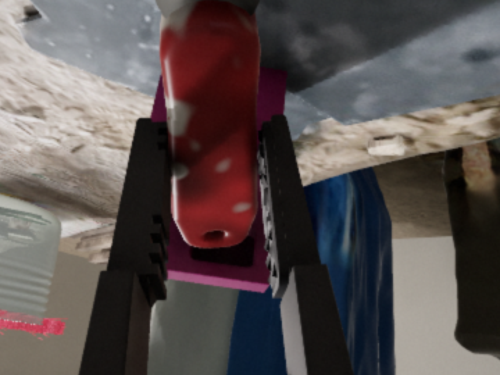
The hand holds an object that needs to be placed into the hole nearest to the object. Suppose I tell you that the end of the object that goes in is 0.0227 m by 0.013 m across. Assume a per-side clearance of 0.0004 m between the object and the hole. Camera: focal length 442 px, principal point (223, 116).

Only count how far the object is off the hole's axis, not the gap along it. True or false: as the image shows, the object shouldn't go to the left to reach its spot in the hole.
True

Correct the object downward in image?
Yes

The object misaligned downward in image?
No

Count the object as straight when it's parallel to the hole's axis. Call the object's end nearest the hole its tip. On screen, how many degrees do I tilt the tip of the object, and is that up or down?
9°, up

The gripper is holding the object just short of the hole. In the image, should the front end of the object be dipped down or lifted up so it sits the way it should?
up

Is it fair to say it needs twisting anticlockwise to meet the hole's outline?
No

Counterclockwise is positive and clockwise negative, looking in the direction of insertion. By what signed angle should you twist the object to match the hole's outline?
-11°
